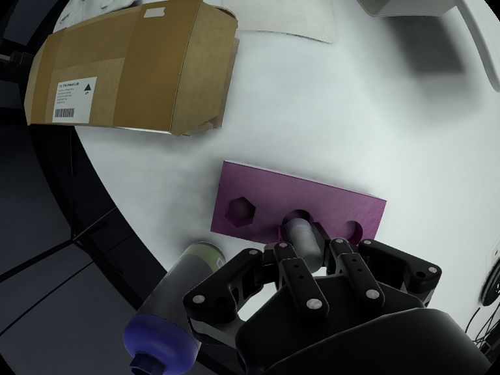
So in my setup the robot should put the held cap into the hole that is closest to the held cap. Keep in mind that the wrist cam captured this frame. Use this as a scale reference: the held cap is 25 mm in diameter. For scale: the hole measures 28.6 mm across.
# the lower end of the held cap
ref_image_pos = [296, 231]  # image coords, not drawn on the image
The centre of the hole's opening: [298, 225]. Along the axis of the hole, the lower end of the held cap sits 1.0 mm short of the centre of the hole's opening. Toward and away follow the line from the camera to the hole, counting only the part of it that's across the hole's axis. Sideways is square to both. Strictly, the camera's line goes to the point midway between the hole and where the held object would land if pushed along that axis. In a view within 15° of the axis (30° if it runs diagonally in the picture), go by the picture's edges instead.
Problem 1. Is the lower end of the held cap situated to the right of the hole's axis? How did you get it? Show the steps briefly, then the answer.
Leading end at [296, 231], hole at [298, 225]
Gap along the axis ≈ 1.0 mm
Pushed straight in, it lands at [296, 230]
Its miss has a component of 3.6 px to the left
Scale that way ≈ 1.15 px/mm
Offset = 3.6 / 1.15 = 3.1 mm
Answer: No
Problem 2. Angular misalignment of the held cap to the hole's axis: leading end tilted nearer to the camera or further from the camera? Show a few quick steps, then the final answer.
Leading end at [296, 231]
50 mm back along its center line: [309, 262]
If it were straight, that would be at [308, 258]
The difference has a component of 5.0 px further from the camera
At about 1.28 px/mm, that's 5.0 / 1.28 = 3.9 mm
Its tail end leans asin(3.9 / 50) = 4° that way, so its leading end points nearer to the camera
Answer: Nearer
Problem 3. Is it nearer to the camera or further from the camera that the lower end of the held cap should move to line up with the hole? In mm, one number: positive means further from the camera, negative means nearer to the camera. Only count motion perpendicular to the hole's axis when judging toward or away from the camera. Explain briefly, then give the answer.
Leading end at [296, 231], hole at [298, 225]
Gap along the axis ≈ 1.0 mm
Pushed straight in, it lands at [296, 230]
Its miss has a component of 4.4 px further from the camera
Scale that way ≈ 1.06 px/mm
Offset = 4.4 / 1.06 = 4.2 mm
Answer: -4.2
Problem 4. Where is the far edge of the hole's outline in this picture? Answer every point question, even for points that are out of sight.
[304, 238]
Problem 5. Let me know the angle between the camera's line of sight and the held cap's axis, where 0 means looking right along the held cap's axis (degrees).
27
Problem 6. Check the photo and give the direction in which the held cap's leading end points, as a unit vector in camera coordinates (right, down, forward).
[0.03, -0.22, 0.97]
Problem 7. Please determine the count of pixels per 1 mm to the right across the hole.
1.2
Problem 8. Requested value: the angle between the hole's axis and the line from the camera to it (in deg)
21
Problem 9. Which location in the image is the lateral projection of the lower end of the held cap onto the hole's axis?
[298, 225]
